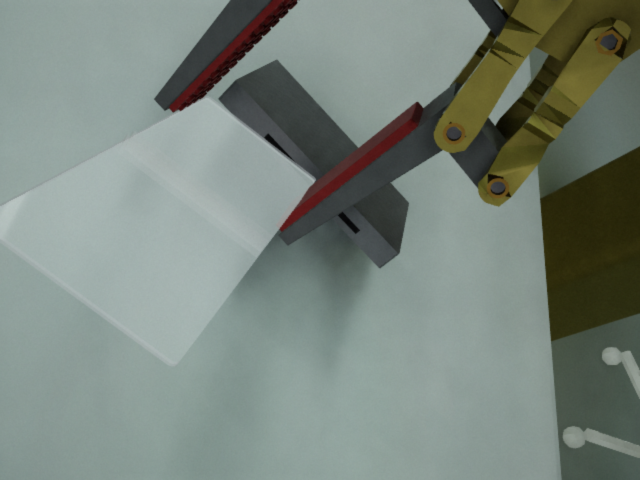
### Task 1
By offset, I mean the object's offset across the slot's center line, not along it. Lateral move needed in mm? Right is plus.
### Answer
18 mm
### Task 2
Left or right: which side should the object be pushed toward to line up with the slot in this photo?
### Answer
right
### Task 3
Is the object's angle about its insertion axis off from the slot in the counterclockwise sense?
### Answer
Yes.
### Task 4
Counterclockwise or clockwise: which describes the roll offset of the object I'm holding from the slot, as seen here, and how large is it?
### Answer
Counterclockwise, 10.0°.
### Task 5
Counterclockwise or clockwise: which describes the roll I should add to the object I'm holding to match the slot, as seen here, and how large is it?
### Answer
Clockwise, 10.0°.
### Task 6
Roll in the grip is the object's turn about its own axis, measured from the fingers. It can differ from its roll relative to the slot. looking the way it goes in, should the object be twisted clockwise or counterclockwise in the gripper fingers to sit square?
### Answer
clockwise
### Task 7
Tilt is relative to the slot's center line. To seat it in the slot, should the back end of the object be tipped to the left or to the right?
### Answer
right
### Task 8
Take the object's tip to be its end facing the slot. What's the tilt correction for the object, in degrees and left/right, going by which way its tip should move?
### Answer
2.9° left
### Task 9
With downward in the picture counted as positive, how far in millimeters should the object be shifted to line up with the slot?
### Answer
+17 mm
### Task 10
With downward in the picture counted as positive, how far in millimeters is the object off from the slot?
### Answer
-17 mm
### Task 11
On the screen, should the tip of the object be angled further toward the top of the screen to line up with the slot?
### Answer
No
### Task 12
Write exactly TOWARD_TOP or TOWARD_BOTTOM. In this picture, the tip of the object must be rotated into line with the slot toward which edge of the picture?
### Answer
TOWARD_BOTTOM
